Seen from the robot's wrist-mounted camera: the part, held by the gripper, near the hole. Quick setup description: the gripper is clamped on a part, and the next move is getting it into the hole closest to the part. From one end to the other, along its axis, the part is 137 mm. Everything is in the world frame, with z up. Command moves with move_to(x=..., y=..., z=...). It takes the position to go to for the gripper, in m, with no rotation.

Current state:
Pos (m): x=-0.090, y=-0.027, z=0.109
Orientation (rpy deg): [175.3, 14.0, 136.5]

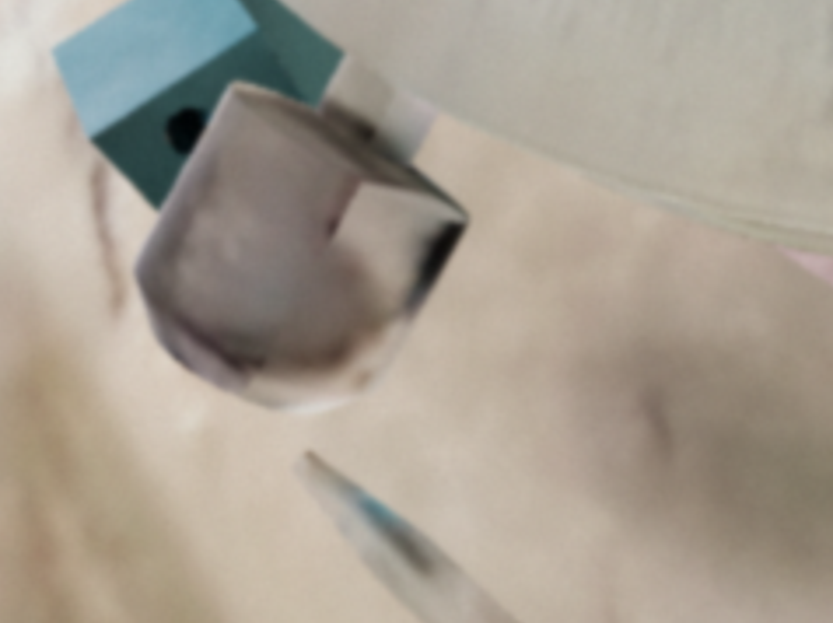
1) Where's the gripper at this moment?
x=-0.090, y=-0.027, z=0.109
